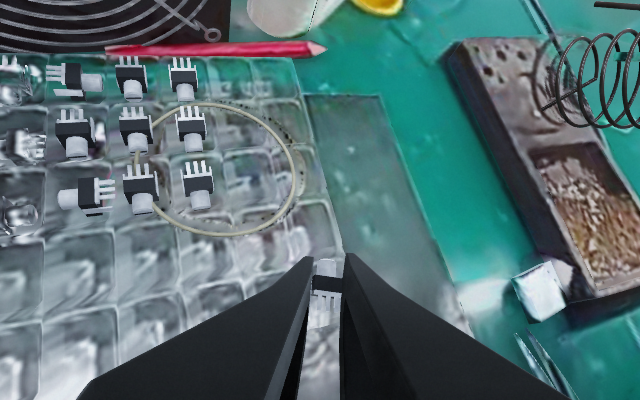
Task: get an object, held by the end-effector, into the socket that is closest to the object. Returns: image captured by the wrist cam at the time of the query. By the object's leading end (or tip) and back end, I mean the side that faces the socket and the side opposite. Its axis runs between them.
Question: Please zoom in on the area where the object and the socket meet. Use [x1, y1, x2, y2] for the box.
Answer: [210, 180, 400, 370]
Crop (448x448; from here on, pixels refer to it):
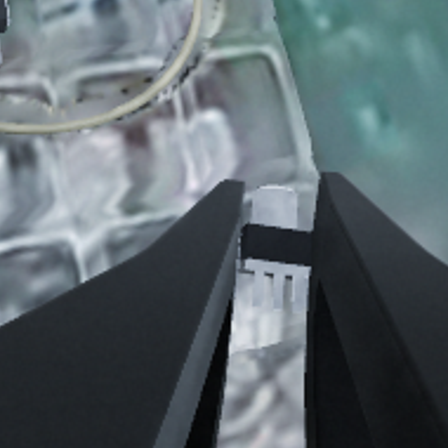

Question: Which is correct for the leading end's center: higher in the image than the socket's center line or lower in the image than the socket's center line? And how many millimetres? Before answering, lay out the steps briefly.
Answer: Leading end at [261, 259], socket at [278, 251]
Gap along the axis ≈ 9.4 mm
Pushed straight in, it lands at [244, 271]
Its miss has a component of 21.9 px toward the bottom of the picture
Scale that way ≈ 6.72 px/mm
Offset = 21.9 / 6.72 = 3.3 mm
So: 3.3 mm lower

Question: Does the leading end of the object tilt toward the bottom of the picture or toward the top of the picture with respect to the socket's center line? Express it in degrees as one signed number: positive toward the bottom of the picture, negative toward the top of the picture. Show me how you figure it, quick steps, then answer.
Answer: Leading end at [261, 259]
10 mm back along its center line: [283, 244]
If it were straight, that would be at [282, 243]
The difference has a component of 0.9 px toward the bottom of the picture
At about 7.78 px/mm, that's 0.9 / 7.78 = 0.1 mm
Its back end leans asin(0.1 / 10) = 1° that way, so its leading end points toward the top of the picture
So: -1

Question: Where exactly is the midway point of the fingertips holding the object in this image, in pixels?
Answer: [277, 219]

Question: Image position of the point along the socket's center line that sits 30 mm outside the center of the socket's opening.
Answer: [350, 200]

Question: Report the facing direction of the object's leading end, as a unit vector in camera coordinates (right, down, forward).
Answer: [-0.27, 0.40, 0.87]
